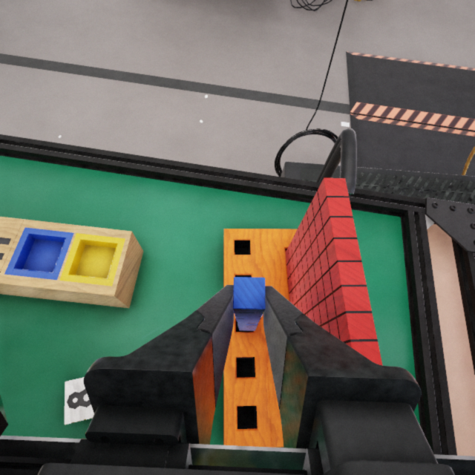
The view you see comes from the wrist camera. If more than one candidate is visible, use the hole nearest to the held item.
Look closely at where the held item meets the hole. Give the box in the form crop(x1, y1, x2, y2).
crop(200, 260, 300, 360)
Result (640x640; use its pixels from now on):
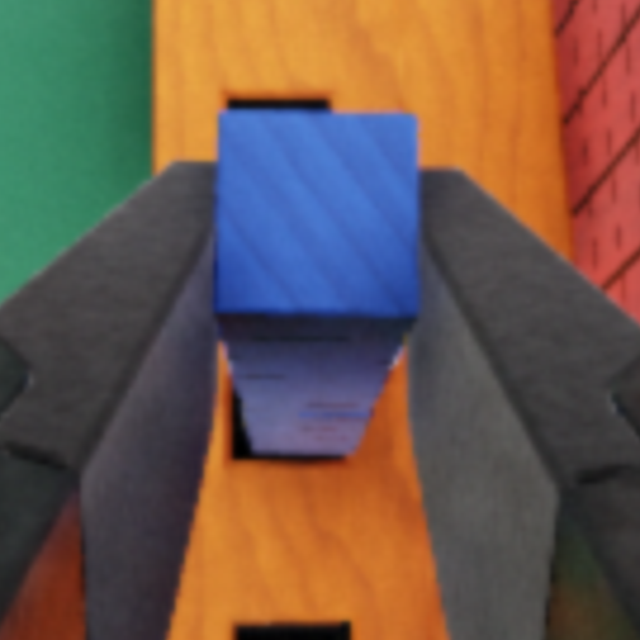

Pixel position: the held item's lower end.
[304, 399]

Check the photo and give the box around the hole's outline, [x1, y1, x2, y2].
[226, 340, 349, 463]

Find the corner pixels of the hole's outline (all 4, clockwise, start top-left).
[226, 341], [344, 340], [349, 462], [228, 463]

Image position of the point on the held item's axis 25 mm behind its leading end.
[305, 380]

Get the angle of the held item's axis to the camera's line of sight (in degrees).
5

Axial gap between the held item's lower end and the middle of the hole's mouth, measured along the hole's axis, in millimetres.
Hard to tell when looking along the axis: roughly 0 to 23 mm. A side view would help.

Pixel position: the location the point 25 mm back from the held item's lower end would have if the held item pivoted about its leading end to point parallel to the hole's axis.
[320, 364]

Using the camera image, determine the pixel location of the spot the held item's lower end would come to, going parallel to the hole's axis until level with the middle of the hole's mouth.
[302, 403]

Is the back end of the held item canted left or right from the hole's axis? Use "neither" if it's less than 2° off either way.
Left

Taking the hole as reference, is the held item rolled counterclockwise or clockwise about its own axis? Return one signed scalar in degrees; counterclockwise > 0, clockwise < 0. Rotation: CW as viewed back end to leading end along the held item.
-2

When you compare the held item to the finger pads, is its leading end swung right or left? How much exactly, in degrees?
0°

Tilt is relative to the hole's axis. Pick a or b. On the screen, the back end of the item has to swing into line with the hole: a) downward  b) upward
b
